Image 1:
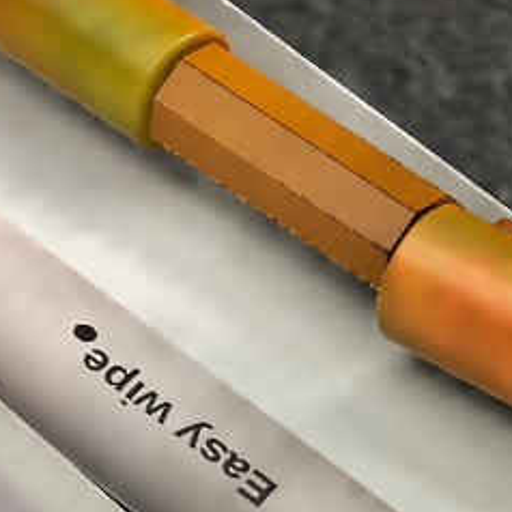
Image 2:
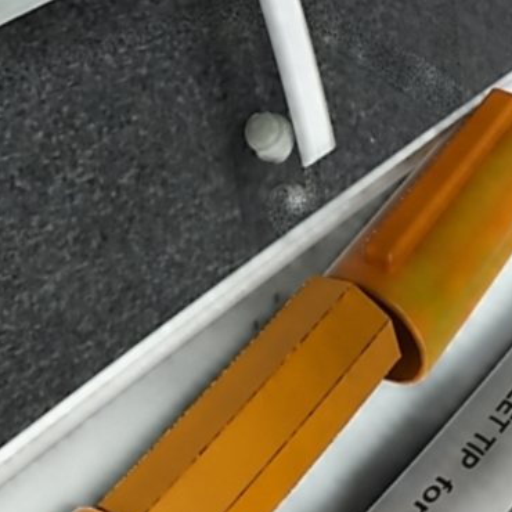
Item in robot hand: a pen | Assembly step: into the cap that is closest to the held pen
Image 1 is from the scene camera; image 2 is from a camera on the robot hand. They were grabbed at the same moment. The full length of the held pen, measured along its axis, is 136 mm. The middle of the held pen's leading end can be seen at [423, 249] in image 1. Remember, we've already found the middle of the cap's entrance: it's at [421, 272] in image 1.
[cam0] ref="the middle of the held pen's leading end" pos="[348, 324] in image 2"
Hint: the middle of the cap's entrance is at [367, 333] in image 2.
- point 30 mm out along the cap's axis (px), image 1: [209, 158]
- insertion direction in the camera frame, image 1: [0.76, 0.39, -0.52]
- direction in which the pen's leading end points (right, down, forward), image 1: [0.71, 0.46, -0.53]
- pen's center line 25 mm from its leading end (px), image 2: [211, 481]
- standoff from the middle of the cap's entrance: 2.3 mm
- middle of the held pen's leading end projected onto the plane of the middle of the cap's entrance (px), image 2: [359, 311]
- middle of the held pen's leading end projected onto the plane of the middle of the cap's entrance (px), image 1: [440, 258]
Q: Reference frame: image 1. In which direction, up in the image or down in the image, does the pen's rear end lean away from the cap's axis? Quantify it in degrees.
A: up, 4.9°
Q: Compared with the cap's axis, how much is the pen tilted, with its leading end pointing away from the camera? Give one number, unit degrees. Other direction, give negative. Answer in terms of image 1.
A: -0.8
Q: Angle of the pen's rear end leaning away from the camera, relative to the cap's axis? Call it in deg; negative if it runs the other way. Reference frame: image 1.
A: 0.8
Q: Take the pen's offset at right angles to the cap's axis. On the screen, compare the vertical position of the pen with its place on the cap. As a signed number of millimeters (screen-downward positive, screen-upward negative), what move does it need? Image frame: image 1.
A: +2.2 mm
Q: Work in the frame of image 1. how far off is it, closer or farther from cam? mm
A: farther, 2.6 mm
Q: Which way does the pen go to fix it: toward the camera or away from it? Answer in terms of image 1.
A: Toward the camera, 2.6 mm.
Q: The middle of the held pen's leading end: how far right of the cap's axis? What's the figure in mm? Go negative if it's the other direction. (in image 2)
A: -2.3
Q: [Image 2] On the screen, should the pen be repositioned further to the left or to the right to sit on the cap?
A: It should be repositioned further to the right.
